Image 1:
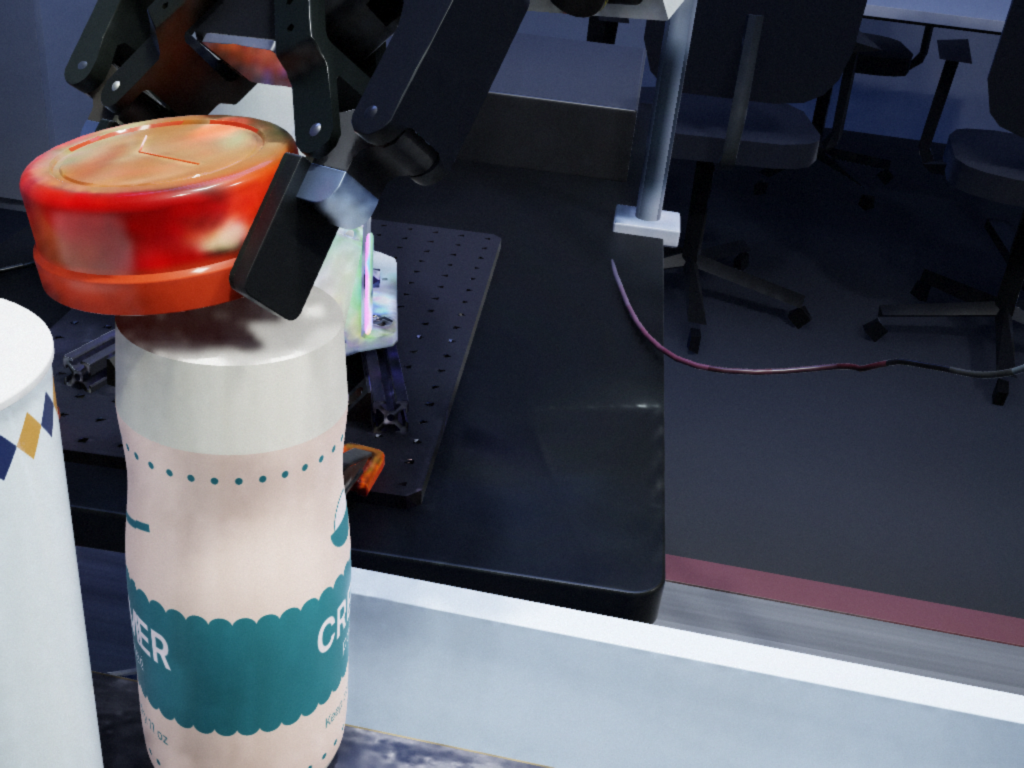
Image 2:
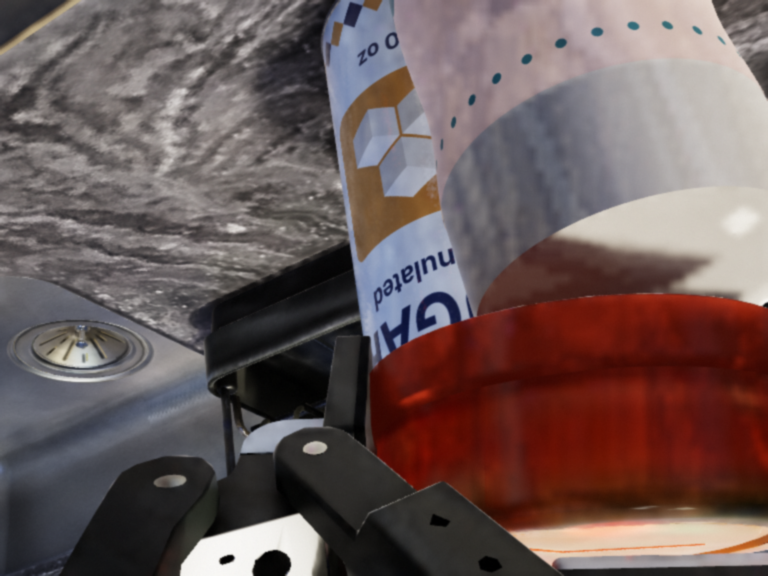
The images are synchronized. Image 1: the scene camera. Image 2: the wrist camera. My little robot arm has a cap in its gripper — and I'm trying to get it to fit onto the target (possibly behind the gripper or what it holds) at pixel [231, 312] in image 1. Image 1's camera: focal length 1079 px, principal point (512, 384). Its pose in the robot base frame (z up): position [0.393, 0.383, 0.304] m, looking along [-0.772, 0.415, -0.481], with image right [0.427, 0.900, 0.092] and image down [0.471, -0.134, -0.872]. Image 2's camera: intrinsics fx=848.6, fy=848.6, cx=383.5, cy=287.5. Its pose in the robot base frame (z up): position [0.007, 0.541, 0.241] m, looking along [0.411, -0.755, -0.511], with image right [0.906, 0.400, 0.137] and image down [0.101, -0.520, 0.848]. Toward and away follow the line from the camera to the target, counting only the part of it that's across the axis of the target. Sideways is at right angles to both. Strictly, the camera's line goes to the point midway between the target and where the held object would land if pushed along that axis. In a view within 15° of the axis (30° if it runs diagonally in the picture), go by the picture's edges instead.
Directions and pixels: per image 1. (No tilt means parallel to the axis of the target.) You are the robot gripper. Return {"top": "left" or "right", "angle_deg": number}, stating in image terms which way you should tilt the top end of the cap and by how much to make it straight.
{"top": "right", "angle_deg": 8}
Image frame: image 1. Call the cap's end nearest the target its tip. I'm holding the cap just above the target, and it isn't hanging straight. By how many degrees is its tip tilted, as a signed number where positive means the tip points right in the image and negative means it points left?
8°
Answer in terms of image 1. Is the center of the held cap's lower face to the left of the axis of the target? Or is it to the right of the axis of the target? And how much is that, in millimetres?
Left, 12.1 mm
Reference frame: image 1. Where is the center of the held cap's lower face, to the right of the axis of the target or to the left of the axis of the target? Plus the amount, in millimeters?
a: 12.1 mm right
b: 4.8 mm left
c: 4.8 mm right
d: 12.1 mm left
d
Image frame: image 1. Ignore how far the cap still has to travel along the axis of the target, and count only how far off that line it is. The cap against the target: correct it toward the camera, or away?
toward the camera
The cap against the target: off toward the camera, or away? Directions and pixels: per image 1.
away
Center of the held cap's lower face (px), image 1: (184, 256)
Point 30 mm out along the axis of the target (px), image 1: (228, 211)
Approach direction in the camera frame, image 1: [-0.09, 0.87, 0.48]
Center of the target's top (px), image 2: (641, 292)
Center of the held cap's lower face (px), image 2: (575, 375)
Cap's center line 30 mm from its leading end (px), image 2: (599, 547)
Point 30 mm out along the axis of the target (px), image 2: (693, 444)
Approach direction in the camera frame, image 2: [-0.14, -0.85, 0.51]
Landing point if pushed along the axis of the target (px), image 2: (558, 313)
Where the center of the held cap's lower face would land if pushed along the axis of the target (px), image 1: (186, 298)
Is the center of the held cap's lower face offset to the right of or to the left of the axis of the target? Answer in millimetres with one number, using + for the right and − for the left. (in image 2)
-15.6
